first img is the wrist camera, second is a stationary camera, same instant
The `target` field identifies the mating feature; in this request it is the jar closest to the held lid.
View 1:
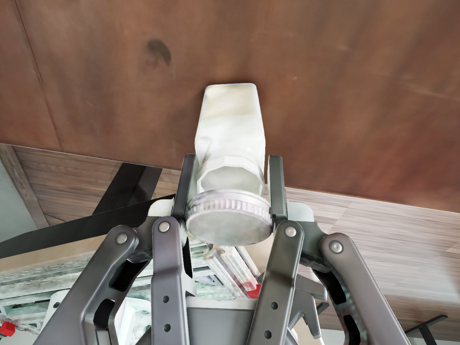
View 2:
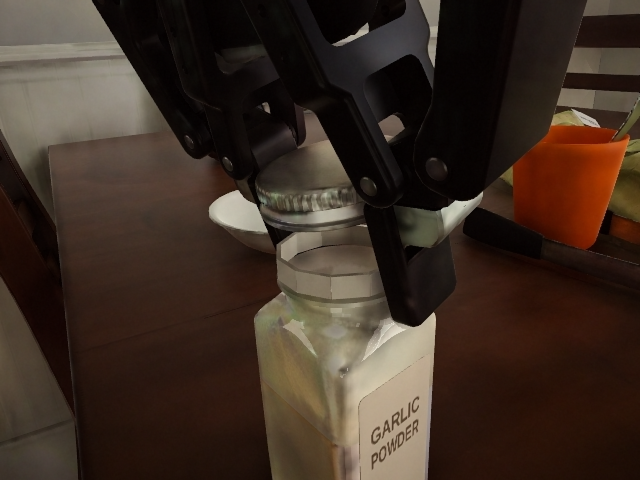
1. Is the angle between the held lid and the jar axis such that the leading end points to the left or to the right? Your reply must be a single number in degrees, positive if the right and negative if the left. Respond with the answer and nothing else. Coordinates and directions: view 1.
2
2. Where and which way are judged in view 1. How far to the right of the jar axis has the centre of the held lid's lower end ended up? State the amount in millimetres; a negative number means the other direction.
-0.1
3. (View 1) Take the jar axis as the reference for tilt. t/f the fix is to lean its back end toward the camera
true
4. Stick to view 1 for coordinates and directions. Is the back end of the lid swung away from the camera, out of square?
Yes
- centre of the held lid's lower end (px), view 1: (229, 212)
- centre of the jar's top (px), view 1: (230, 190)
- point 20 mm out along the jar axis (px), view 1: (229, 219)
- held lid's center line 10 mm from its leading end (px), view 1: (228, 230)
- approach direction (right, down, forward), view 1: [0.02, -0.66, 0.75]
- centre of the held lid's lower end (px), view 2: (339, 194)
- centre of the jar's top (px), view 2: (341, 246)
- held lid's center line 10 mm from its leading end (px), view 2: (332, 160)
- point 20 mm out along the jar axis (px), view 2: (339, 178)
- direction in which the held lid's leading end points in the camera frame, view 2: [0.21, 0.86, 0.46]
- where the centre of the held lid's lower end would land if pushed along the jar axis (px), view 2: (341, 246)
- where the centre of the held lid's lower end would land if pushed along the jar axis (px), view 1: (230, 190)
